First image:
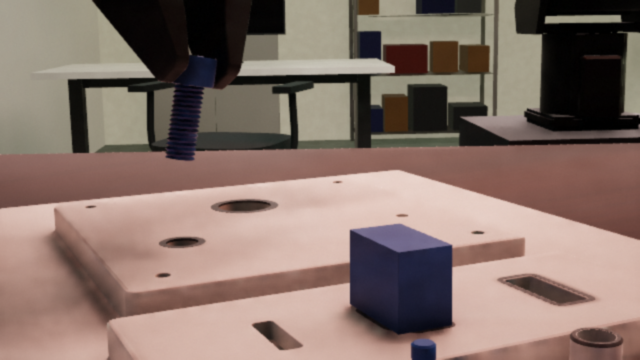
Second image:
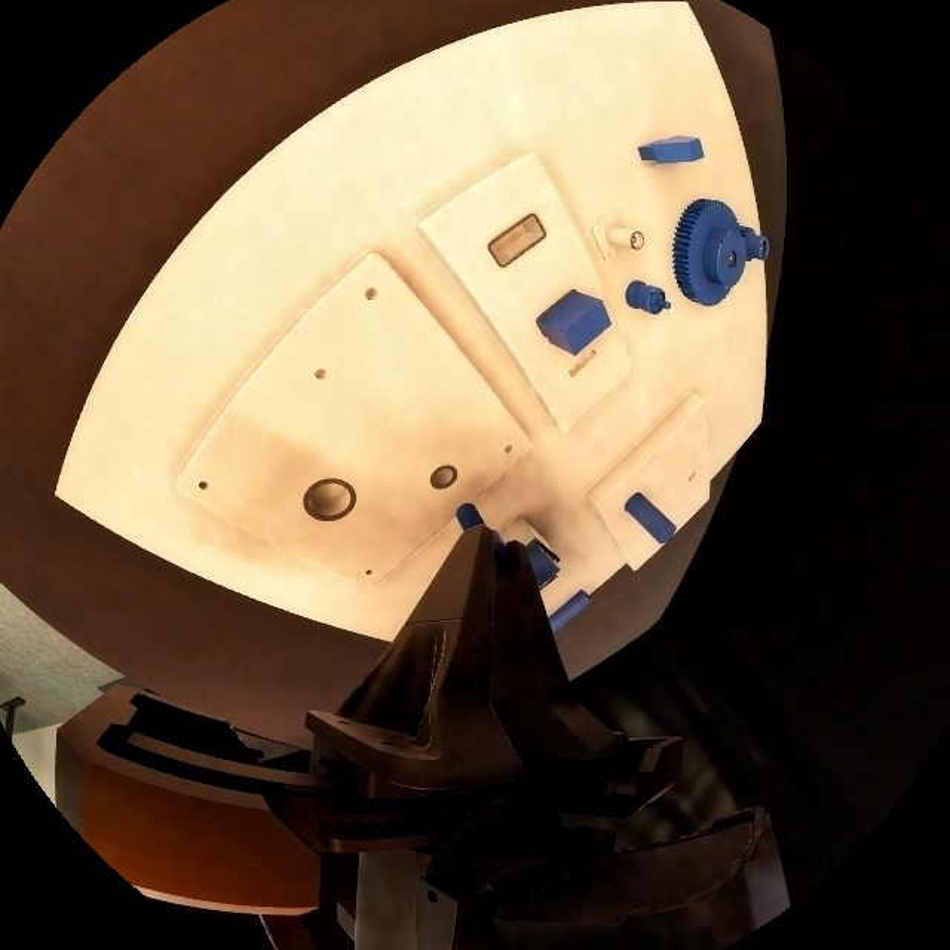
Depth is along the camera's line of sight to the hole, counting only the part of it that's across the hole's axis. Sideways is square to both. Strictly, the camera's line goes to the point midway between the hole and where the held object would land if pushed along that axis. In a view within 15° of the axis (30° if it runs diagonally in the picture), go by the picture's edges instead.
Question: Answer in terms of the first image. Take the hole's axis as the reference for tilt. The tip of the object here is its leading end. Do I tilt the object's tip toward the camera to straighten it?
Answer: No.
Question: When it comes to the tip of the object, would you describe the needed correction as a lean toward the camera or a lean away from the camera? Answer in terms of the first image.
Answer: Away
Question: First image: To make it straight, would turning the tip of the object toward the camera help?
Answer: No
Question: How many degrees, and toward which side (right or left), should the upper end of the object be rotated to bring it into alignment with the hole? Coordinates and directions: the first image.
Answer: 10° to the left
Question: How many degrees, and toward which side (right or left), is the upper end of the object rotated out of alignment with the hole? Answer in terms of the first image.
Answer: 10° to the right
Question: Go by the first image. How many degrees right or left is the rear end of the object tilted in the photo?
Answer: 10° right.
